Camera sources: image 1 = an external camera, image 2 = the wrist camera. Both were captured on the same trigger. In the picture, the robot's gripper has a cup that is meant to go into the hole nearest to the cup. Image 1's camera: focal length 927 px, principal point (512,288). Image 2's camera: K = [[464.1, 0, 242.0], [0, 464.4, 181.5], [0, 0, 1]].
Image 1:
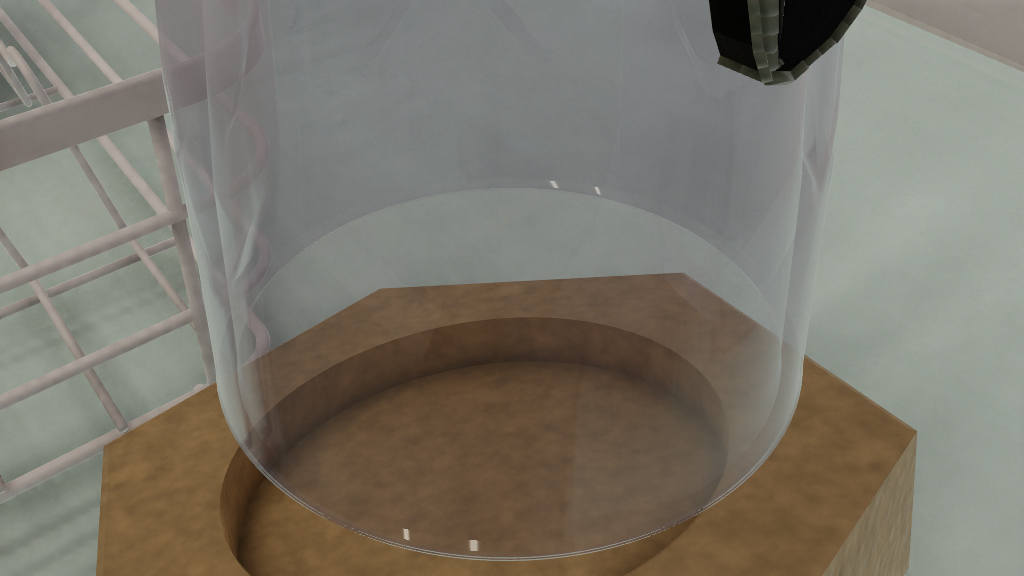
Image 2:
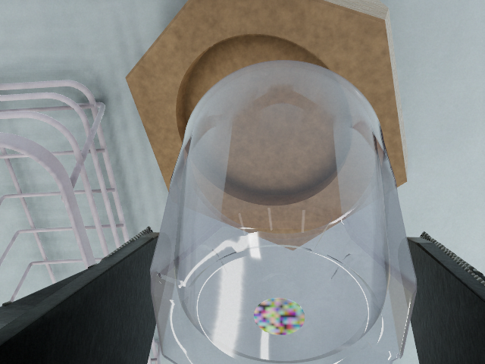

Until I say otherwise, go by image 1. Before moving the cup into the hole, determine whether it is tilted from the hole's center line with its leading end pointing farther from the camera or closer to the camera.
farther
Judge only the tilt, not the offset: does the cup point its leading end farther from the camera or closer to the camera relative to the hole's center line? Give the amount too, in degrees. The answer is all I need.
12° farther
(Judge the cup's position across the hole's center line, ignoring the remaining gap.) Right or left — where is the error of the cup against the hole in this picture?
Right
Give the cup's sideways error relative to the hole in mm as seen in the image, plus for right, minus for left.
+8.4 mm
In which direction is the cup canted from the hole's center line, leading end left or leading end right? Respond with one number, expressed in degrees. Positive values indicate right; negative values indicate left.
-6
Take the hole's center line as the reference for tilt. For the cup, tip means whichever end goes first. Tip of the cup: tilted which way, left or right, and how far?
6° to the left
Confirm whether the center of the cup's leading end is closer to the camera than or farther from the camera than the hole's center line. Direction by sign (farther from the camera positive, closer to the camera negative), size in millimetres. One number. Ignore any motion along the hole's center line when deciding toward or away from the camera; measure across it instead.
-15.5
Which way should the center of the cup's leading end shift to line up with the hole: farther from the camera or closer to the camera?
farther
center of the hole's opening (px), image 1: (472,436)
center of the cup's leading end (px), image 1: (509,332)
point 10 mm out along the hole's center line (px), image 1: (463,386)
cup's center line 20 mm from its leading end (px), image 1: (508,214)
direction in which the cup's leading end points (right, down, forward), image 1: [0.01, 0.80, 0.60]
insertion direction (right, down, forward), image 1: [0.14, 0.89, 0.43]
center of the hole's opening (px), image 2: (259,127)
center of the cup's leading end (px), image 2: (281,157)
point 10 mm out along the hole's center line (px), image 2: (253,136)
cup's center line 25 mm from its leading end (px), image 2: (281,188)
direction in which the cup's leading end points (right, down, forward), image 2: [0.08, -0.50, 0.86]
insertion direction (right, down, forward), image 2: [0.31, -0.48, 0.82]
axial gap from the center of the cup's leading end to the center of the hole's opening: 26.8 mm
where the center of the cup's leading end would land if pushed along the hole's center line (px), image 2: (296,132)
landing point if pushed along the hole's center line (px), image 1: (532,482)
